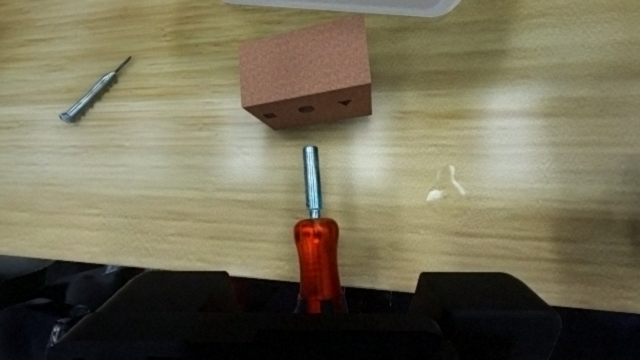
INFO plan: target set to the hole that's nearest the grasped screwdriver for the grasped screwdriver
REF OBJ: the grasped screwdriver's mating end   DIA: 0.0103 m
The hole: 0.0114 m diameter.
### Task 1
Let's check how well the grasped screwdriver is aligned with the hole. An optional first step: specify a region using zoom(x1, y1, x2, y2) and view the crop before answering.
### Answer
zoom(260, 90, 390, 220)
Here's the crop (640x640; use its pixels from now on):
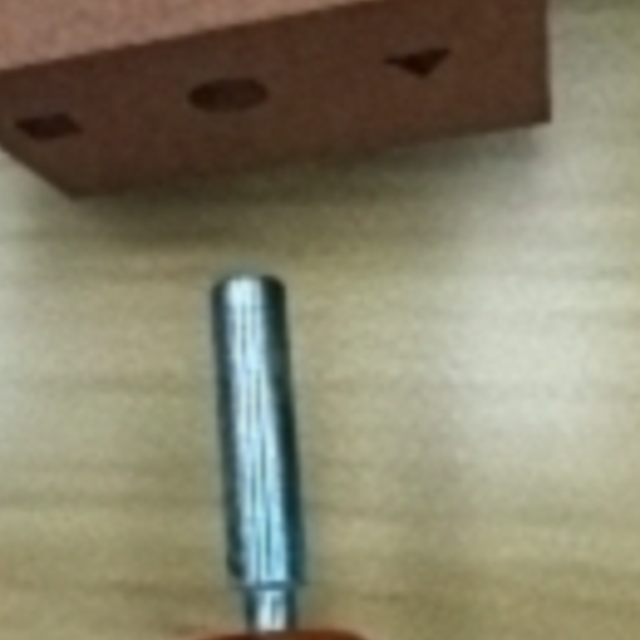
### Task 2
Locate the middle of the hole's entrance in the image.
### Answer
(228, 95)
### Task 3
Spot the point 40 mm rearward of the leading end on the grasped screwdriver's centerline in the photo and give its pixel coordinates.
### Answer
(268, 584)
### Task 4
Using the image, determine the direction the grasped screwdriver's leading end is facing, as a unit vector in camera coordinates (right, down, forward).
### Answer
[-0.08, -0.98, 0.19]
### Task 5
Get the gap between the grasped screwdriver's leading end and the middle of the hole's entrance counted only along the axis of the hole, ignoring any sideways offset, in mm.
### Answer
28 mm
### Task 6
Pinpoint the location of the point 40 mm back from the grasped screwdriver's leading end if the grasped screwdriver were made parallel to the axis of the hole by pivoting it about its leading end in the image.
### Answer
(271, 585)
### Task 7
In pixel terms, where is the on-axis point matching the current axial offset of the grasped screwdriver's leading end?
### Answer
(244, 292)
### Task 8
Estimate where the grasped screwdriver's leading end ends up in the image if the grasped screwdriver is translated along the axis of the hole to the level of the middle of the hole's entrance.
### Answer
(230, 86)
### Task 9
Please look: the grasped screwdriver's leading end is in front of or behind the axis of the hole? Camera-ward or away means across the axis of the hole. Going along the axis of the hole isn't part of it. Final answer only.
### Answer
in front
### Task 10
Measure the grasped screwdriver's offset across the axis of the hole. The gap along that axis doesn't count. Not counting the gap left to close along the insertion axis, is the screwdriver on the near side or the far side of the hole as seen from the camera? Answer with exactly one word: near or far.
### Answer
near
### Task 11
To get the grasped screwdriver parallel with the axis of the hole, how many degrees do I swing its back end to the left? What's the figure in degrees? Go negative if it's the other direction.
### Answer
-0.4
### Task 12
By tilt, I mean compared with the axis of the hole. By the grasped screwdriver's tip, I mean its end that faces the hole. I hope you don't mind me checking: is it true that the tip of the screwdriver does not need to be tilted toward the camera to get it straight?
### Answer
No
